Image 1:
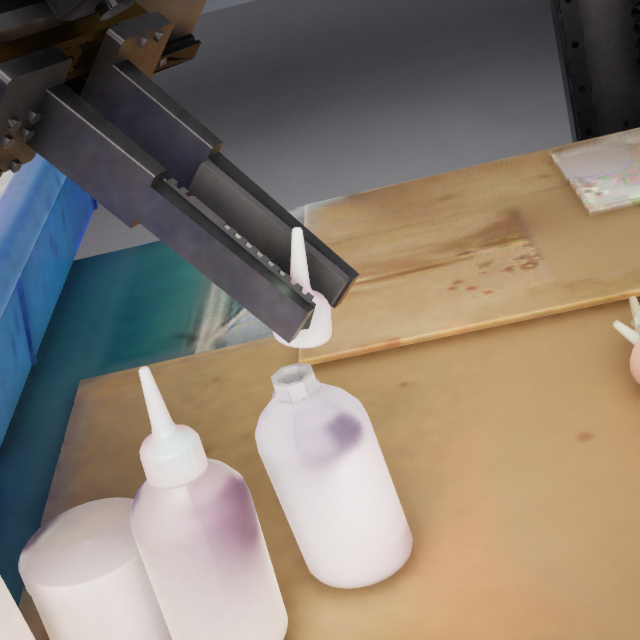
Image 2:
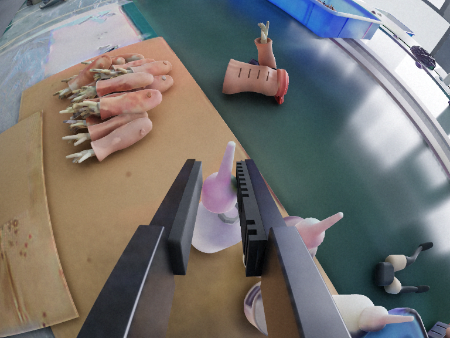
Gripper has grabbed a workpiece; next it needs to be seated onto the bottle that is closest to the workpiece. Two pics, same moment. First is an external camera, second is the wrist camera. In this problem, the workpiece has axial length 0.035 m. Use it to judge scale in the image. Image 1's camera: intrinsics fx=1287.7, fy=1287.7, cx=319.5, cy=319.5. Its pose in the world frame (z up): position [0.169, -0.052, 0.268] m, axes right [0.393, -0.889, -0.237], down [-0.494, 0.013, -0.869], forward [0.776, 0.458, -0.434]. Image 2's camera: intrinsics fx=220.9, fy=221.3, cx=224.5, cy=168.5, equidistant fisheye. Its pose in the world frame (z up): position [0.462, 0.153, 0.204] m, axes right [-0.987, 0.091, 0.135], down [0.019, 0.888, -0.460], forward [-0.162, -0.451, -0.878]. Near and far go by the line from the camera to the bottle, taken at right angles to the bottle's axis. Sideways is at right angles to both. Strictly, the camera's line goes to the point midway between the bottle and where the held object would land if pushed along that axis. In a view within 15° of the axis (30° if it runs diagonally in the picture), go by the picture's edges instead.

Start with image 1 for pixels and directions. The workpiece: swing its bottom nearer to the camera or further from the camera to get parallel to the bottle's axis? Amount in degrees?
9° nearer
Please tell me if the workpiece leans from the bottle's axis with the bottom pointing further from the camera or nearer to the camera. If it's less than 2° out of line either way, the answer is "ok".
further
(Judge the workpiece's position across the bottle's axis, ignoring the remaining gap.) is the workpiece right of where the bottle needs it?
yes
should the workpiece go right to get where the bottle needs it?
no
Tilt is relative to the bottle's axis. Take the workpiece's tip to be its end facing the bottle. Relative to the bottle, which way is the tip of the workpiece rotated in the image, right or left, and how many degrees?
Left, 11 degrees
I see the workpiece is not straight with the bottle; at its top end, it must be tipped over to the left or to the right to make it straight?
It must be tipped to the left.
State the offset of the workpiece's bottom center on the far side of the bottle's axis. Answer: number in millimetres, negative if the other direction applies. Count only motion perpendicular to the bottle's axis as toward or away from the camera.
4.8
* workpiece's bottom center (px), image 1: [302, 334]
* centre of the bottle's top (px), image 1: [292, 374]
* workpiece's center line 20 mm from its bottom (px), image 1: [300, 275]
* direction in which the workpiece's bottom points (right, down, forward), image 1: [0.03, 0.83, 0.56]
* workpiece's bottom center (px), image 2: [218, 199]
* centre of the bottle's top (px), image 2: [231, 208]
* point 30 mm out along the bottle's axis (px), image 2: [243, 185]
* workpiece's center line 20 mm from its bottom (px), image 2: [224, 170]
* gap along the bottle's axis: 8.7 mm
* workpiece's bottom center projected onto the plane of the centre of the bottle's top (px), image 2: [216, 204]
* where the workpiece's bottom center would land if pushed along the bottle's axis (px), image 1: [310, 361]
